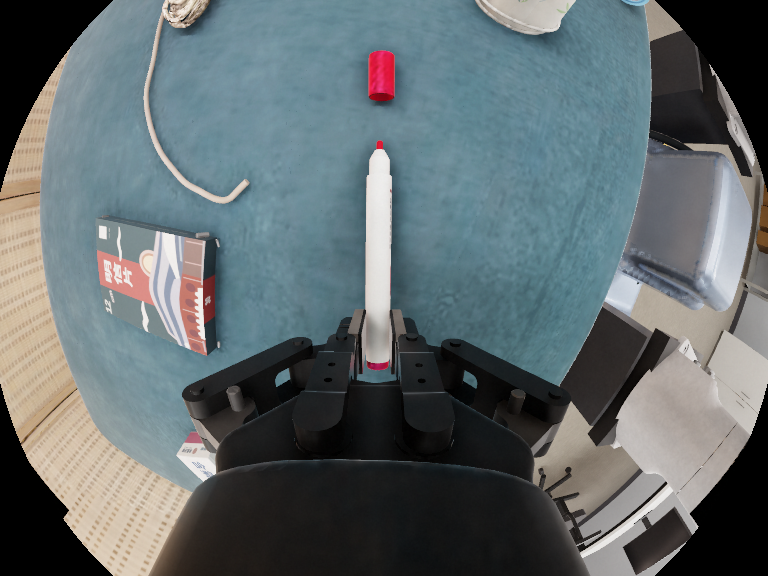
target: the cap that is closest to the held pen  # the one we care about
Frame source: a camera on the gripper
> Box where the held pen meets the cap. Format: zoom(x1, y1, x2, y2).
zoom(320, 80, 440, 200)
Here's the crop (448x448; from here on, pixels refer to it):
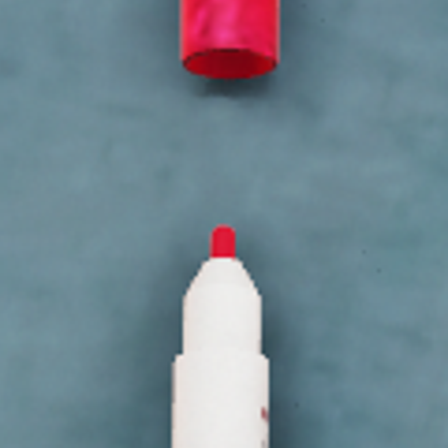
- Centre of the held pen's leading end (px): [223, 227]
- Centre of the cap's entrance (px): [230, 64]
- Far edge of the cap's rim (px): [229, 77]
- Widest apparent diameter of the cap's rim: 84 px
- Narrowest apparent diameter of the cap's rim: 27 px
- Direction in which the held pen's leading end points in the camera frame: [0.01, -1.00, -0.07]
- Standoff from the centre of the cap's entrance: 28.6 mm
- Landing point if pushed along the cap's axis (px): [223, 68]
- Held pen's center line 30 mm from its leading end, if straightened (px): [223, 405]

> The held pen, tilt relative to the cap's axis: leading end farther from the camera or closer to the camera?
Farther

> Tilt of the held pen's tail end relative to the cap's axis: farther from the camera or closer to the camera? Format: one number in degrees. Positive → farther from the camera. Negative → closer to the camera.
-16
